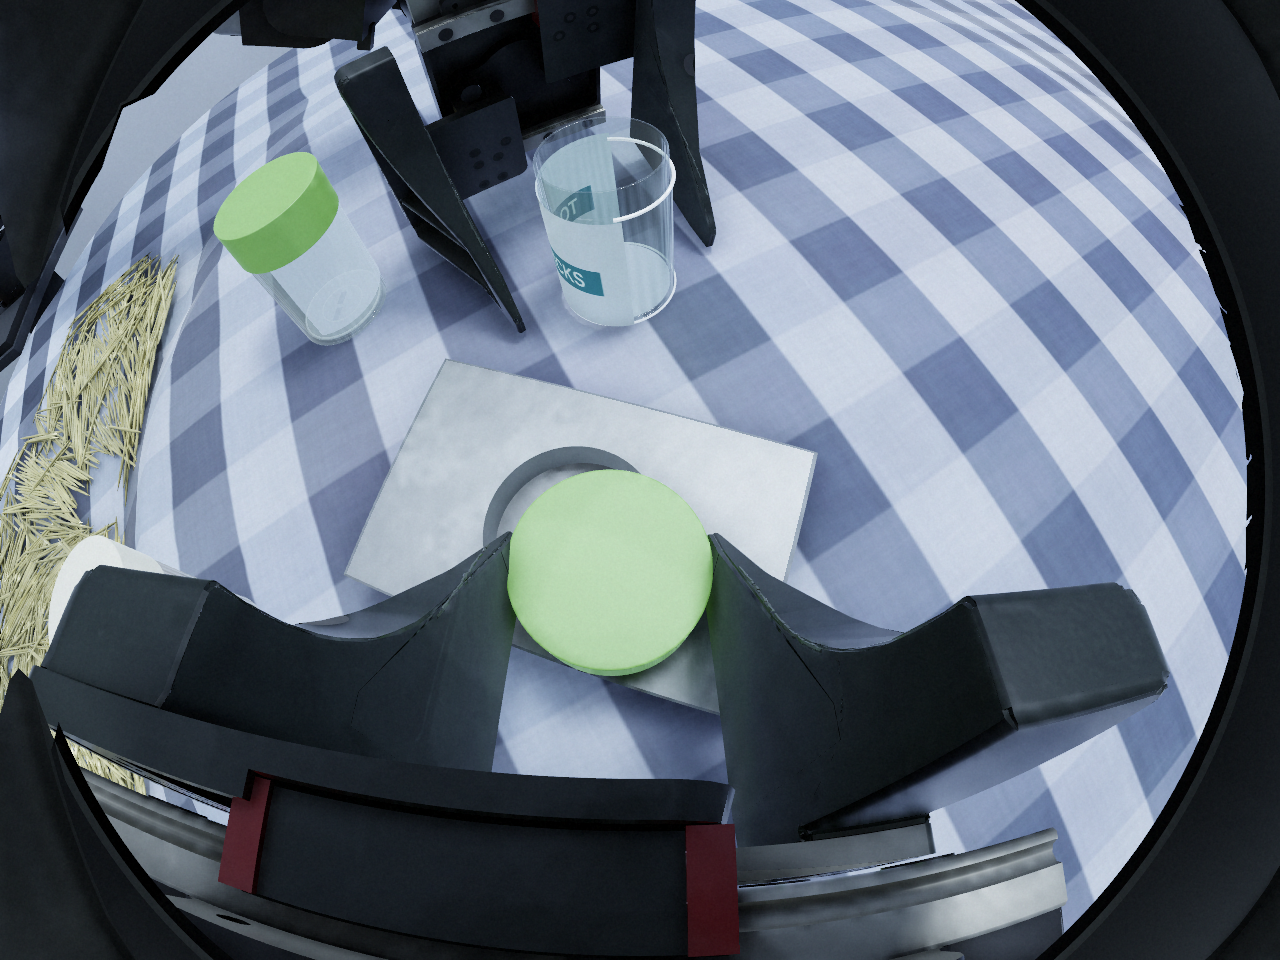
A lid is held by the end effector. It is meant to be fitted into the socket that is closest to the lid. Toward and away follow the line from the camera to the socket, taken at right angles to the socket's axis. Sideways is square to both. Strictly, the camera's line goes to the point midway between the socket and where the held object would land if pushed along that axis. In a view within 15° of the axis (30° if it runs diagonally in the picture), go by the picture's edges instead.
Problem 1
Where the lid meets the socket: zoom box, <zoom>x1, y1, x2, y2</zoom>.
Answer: <zoom>310, 400, 820, 910</zoom>
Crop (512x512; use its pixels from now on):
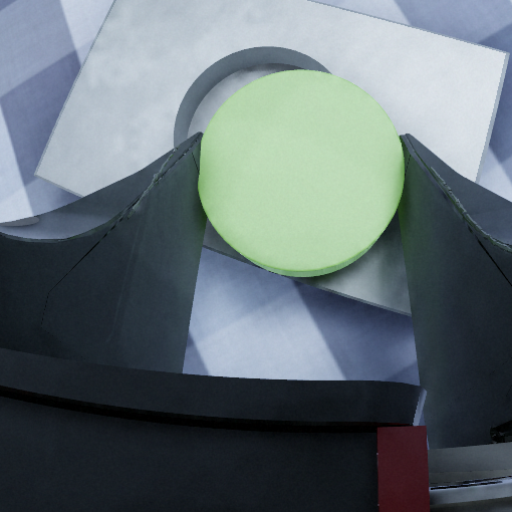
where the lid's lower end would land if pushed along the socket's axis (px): (304, 189)
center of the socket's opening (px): (260, 130)
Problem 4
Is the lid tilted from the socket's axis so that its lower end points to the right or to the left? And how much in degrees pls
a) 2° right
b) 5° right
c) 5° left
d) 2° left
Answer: c
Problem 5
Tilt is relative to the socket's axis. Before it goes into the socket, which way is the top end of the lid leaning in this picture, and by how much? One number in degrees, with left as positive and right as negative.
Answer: -5°
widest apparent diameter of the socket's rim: 182 px
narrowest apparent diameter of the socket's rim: 171 px
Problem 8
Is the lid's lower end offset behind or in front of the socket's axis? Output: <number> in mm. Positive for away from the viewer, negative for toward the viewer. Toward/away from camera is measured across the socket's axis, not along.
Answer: -21.9
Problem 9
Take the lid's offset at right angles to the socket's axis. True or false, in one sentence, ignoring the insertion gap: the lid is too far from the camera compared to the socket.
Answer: False, it is not too far from the camera.
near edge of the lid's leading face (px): (351, 263)
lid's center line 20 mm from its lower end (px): (300, 167)
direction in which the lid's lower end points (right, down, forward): [-0.02, 0.39, 0.92]
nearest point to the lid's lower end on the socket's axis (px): (257, 124)
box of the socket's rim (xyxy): [173, 46, 353, 221]
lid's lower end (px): (302, 185)
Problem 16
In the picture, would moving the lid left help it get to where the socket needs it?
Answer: Yes
